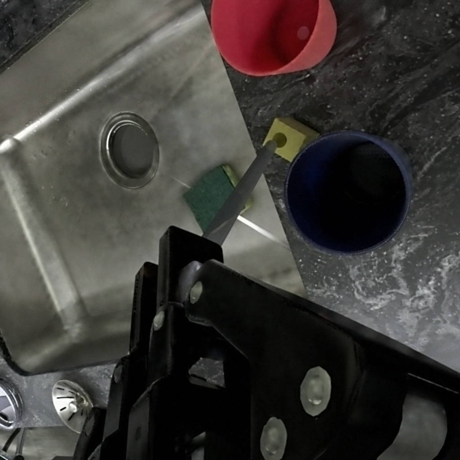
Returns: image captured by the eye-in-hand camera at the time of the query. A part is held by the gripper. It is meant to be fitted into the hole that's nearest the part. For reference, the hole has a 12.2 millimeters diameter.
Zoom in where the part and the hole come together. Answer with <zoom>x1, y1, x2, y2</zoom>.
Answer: <zoom>220, 90, 320, 190</zoom>
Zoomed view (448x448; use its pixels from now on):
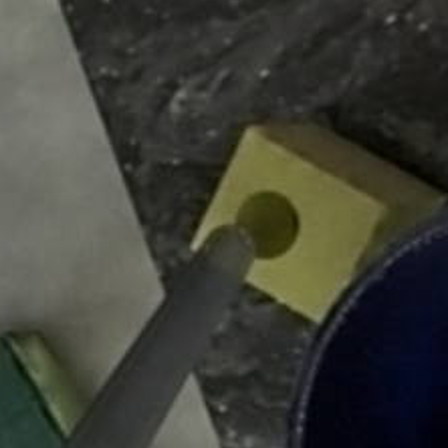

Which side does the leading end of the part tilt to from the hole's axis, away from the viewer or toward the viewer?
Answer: Away
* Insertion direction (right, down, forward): [0.46, -0.24, 0.86]
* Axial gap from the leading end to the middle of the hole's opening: 10.3 mm
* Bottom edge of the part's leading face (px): (234, 276)

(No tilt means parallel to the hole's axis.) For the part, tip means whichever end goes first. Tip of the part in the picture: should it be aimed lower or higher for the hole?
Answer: lower

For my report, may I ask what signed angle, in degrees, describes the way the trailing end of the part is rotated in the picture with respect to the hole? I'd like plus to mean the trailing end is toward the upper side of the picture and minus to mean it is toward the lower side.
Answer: -11°
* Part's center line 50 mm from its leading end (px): (182, 324)
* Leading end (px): (229, 250)
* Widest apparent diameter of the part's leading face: 53 px
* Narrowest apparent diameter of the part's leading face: 52 px

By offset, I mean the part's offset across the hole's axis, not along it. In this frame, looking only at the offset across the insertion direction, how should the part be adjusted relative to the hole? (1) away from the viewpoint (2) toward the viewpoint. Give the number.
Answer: 2

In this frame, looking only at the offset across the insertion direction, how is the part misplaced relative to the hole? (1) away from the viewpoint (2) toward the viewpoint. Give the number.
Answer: 1
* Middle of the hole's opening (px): (266, 225)

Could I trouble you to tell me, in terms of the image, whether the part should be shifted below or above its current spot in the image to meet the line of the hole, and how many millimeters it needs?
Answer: Above, 3.2 mm
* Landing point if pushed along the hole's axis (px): (251, 246)
